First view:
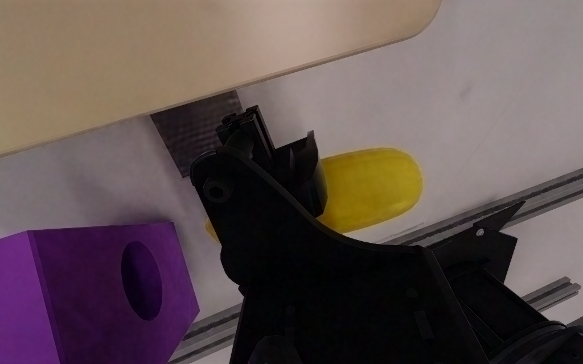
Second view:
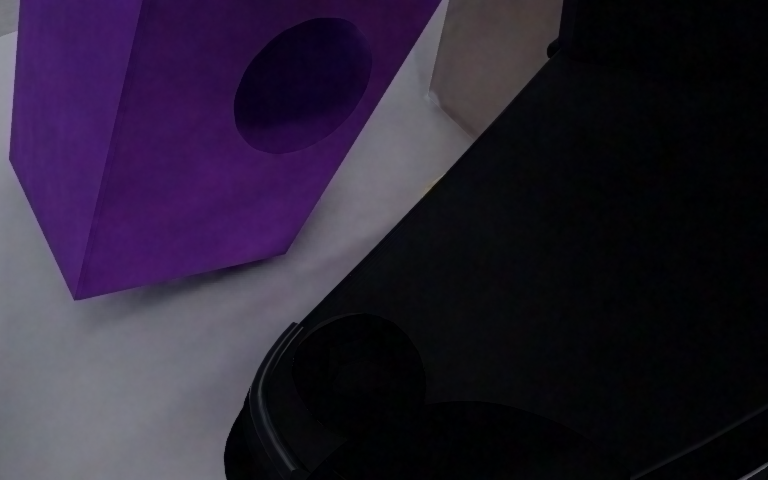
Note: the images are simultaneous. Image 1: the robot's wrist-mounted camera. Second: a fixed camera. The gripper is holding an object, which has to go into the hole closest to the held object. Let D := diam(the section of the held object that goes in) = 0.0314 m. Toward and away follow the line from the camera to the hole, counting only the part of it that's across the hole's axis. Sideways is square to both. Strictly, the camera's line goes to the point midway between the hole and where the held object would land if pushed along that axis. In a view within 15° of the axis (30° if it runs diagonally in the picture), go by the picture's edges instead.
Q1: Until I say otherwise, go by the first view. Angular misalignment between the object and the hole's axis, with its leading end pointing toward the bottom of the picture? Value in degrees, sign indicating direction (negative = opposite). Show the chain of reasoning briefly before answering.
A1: Leading end at (206, 227)
50 mm back along its center line: (311, 200)
If it were straight, that would be at (307, 193)
The difference has a component of 8.9 px toward the bottom of the picture
At about 2.18 px/mm, that's 8.9 / 2.18 = 4.1 mm
Its tail end leans asin(4.1 / 50) = 5° that way, so its leading end points toward the top of the picture
Answer: -5
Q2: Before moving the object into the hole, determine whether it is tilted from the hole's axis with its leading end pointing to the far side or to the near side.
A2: far side
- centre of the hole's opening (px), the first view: (144, 278)
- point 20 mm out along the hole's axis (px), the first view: (189, 262)
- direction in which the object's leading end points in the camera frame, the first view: [-0.95, 0.26, 0.16]
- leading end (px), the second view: (427, 189)
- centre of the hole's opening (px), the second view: (308, 93)
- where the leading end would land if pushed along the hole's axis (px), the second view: (346, 99)
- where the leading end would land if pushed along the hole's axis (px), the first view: (136, 251)
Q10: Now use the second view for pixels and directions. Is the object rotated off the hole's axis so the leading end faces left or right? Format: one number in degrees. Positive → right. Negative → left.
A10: -13
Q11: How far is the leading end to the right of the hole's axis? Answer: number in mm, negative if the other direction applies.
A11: +5.6
